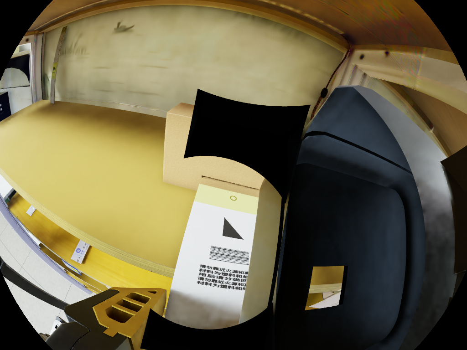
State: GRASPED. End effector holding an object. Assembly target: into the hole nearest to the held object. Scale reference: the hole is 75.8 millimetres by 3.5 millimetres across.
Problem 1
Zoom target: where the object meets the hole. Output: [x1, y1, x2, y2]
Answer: [70, 90, 330, 350]
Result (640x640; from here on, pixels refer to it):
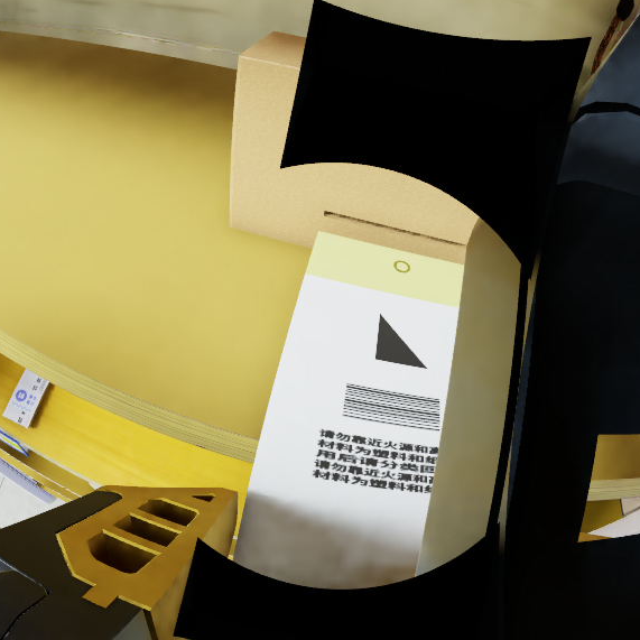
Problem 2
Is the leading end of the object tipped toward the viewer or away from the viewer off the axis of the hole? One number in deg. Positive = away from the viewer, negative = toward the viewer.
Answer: -1.0
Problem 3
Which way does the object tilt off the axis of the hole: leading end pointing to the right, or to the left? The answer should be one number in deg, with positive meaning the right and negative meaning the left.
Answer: -0.4
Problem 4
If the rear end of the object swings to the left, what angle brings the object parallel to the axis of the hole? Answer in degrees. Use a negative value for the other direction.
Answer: 0.4
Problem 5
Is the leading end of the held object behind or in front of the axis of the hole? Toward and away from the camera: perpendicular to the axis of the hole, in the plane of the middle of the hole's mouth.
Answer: in front
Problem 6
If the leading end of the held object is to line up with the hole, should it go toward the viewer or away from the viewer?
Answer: away
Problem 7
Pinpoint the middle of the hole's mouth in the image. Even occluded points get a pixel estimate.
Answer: [404, 232]
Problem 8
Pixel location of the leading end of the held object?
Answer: [402, 251]
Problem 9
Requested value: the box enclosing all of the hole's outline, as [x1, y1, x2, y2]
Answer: [323, 210, 482, 253]
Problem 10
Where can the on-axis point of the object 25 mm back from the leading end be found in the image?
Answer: [399, 295]
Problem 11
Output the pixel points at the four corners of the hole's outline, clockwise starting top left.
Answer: [324, 210], [482, 248], [479, 253], [323, 216]
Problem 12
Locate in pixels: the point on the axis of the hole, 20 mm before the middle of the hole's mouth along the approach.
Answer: [401, 262]
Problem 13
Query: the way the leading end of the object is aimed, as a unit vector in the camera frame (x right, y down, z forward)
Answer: [0.05, -0.60, 0.80]
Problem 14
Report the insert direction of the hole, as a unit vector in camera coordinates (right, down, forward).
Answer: [0.05, -0.58, 0.81]
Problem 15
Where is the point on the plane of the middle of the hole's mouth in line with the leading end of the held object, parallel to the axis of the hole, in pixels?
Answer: [404, 228]
